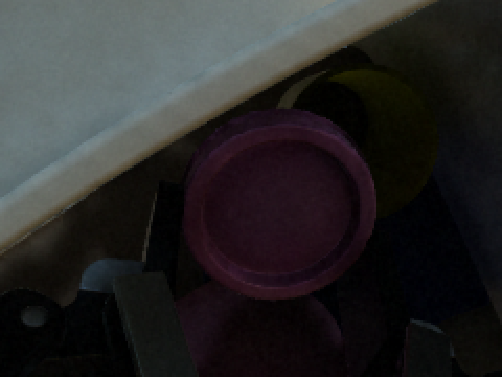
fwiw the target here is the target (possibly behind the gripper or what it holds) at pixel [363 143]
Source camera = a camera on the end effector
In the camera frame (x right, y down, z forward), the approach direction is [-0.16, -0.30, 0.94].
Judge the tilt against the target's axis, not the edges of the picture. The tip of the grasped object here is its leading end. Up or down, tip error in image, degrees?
Up 12°

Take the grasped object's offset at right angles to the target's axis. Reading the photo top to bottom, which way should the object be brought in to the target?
Toward the top

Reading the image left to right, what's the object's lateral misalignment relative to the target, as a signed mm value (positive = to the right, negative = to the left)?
-26.1 mm

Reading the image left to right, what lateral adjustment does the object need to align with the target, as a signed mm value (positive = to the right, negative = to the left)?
+26.1 mm
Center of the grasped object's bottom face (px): (276,201)
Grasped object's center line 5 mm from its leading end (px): (279,210)
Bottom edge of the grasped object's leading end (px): (274,286)
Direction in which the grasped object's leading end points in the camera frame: [-0.16, -0.48, 0.86]
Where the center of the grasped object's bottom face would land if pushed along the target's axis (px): (269,190)
